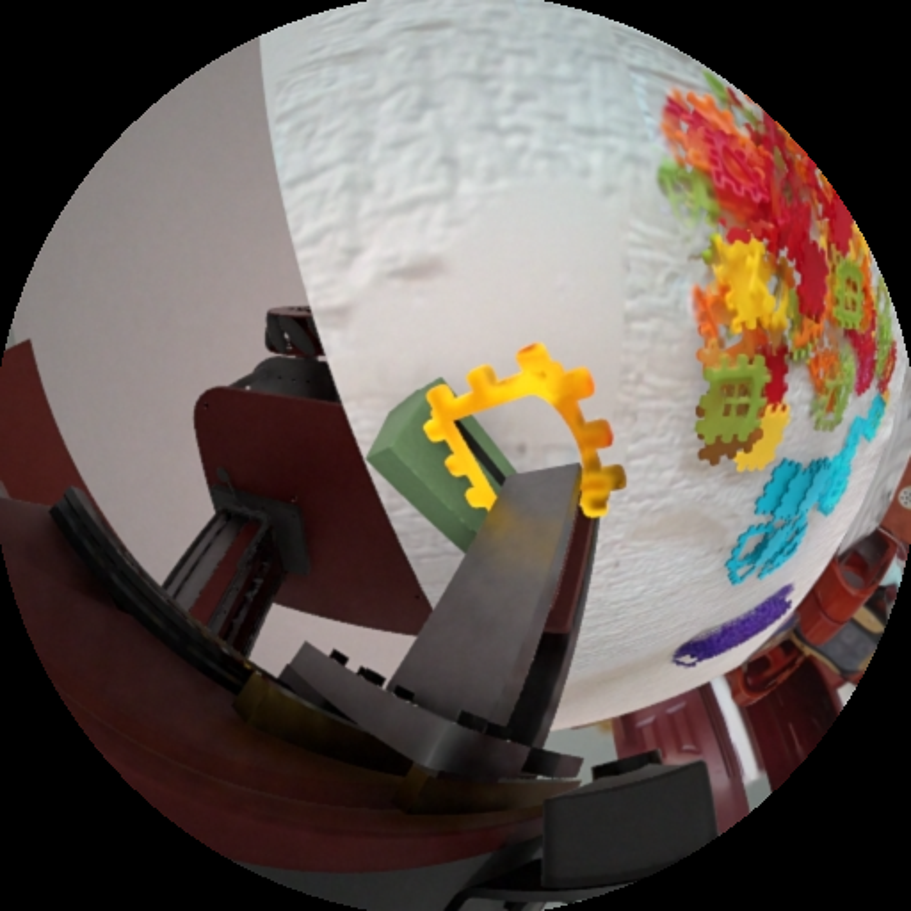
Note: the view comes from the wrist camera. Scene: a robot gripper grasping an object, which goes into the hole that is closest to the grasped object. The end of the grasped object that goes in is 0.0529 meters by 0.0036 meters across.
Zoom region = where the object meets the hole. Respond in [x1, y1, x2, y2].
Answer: [150, 210, 640, 700]
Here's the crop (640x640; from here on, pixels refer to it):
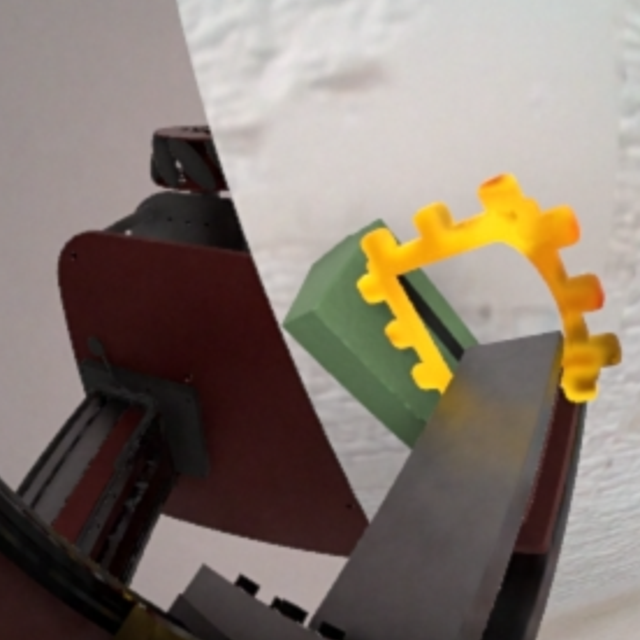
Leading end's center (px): (391, 336)
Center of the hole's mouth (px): (439, 328)
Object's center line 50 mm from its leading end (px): (582, 292)
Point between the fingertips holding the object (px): (527, 376)
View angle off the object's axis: 49°
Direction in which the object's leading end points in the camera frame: [-0.75, 0.19, 0.64]
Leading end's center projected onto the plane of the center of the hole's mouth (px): (368, 344)
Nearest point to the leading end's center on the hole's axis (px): (460, 321)
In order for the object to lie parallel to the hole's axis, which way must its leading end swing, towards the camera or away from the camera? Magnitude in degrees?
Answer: 0°
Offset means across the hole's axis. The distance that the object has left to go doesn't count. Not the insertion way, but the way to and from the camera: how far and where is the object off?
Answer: 34 mm too close to the camera
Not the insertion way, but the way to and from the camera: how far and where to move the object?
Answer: 34 mm farther from the camera
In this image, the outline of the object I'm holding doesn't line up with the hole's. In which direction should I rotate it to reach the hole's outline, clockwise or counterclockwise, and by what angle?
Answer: Counterclockwise, 9°.
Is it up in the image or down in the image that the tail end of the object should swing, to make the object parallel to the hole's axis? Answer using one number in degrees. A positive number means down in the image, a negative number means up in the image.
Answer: -5
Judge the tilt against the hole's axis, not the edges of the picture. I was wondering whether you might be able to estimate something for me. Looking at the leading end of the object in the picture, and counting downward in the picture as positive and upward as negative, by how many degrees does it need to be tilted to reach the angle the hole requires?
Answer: +5°
